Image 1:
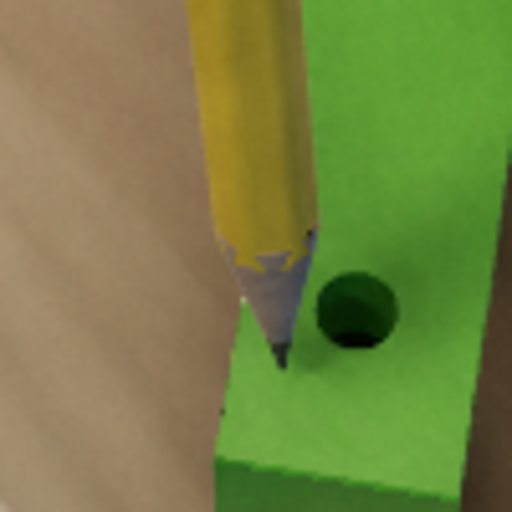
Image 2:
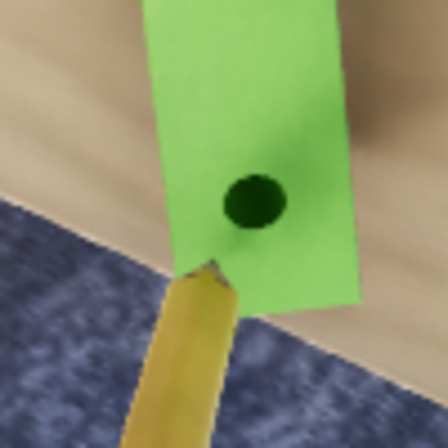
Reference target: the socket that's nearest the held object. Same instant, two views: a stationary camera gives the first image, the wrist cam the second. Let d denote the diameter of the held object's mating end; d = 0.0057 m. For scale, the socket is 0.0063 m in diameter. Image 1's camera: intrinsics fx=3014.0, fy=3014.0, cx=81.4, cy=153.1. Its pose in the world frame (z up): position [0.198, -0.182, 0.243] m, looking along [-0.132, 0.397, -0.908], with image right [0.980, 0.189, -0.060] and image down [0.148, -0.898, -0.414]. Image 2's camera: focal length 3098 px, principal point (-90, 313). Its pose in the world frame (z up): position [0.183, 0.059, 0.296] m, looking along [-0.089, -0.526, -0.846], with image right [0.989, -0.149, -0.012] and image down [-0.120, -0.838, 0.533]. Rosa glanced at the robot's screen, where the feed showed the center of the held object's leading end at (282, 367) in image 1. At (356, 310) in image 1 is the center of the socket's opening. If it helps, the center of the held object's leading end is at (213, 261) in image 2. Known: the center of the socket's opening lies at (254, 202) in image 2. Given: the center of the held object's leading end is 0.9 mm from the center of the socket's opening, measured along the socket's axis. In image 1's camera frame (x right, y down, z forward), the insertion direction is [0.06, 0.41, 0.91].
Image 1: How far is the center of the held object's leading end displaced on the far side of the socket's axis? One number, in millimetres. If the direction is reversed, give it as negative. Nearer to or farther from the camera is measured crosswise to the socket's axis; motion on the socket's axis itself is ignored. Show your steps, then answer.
Image 1: leading end at (282, 367), socket at (356, 310)
Image 2: leading end at (213, 261), socket at (254, 202)
Let g be the gap along the axis, d the offset away from image 1's camera, and s the offset to the right in image 1
s ≈ -5.4 mm
In image 1 it looks -4.6 mm out along the axis: 0.37 g + 0.93 d + 0.03 s = -4.6
In image 2 it looks 5.2 mm out along the axis: 0.51 g - 0.86 d - 0.07 s = 5.2
Solving: g = 0.8 mm, d = -5.1 mm
Answer: -5.1

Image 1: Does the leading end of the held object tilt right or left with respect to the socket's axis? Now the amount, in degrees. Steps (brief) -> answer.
Leading end at (282, 367)
30 mm back along its center line: (253, 94)
If it were straight, that would be at (282, 207)
The difference has a component of 34.3 px left
At about 15.09 px/mm, that's 34.3 / 15.09 = 2.3 mm
Its rear end leans asin(2.3 / 30) = 4° that way, so its leading end points right
Answer: Right, 4 degrees

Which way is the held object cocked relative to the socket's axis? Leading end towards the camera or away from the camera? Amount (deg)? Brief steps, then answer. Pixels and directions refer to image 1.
Leading end at (282, 367)
30 mm back along its center line: (253, 94)
If it were straight, that would be at (282, 207)
The difference has a component of 120.4 px away from the camera
At about 13.71 px/mm, that's 120.4 / 13.71 = 8.8 mm
Its rear end leans asin(8.8 / 30) = 17° that way, so its leading end points towards the camera
Answer: Towards, 17 degrees

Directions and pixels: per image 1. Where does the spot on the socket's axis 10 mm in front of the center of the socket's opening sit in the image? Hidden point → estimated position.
(359, 260)

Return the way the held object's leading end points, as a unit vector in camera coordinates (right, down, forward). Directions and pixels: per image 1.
[0.11, 0.66, 0.74]

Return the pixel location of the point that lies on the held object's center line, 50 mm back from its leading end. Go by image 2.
(171, 421)

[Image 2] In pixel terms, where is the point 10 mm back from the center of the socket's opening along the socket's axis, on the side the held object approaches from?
(263, 254)

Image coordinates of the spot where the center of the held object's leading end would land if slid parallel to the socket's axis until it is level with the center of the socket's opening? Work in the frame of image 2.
(212, 257)

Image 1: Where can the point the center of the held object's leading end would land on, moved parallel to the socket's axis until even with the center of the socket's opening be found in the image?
(282, 371)

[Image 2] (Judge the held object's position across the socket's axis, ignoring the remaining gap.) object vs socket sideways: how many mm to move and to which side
4.9 mm, right

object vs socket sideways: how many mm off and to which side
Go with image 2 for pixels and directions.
4.9 mm, left

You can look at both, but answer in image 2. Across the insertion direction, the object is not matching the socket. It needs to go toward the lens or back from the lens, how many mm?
Toward the lens, 5.6 mm.
